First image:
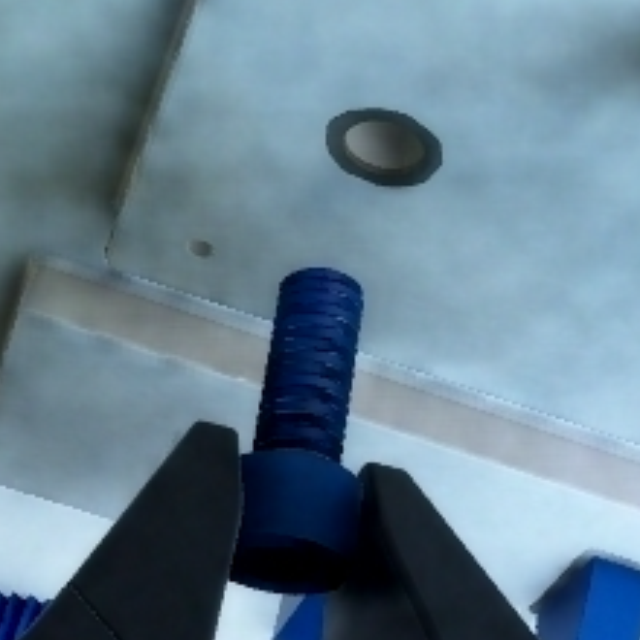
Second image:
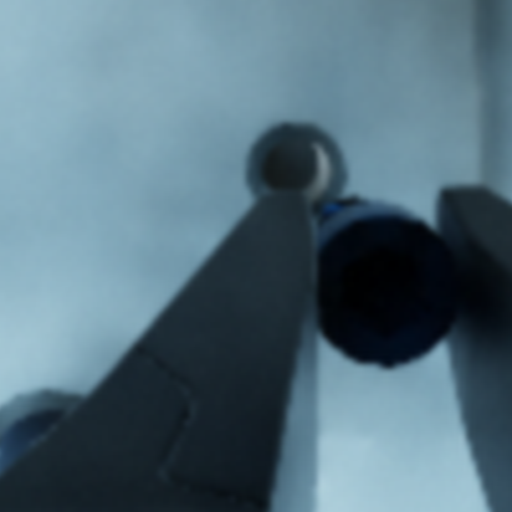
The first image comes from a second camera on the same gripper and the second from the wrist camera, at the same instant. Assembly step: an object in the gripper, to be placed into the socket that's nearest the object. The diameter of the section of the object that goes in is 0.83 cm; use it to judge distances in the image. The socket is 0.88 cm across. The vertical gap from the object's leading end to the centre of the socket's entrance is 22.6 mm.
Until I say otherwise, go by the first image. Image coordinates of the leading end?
(322, 291)

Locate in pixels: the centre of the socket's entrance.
(383, 148)

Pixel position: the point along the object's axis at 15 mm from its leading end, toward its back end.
(300, 429)

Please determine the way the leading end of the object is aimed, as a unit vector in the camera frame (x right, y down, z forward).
[0.09, -0.77, 0.63]

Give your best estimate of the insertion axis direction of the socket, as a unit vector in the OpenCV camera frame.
[0.15, -0.73, 0.67]

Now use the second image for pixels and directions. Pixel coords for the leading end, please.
(353, 234)

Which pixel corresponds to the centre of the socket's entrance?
(296, 172)

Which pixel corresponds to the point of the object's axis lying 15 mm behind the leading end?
(368, 261)

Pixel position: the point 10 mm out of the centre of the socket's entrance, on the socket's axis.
(306, 184)

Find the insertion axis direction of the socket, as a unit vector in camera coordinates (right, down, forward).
[-0.05, 0.00, 1.00]

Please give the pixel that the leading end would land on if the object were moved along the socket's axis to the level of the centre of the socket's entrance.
(322, 199)

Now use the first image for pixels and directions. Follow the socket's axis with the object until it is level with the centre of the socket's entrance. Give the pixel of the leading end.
(365, 119)

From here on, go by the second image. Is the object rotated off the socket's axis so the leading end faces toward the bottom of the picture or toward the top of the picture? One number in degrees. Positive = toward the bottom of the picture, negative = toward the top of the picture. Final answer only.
+2

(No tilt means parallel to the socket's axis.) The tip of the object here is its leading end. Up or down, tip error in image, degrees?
Down 2°

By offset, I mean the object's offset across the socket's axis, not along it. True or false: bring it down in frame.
False

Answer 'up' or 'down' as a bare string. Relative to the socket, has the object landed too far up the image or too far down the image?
down

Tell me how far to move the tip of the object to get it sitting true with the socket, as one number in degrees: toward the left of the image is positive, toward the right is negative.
5°

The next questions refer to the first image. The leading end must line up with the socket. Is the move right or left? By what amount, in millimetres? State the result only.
2.7 mm right

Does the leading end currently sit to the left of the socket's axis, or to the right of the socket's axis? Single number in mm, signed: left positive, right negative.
+2.7
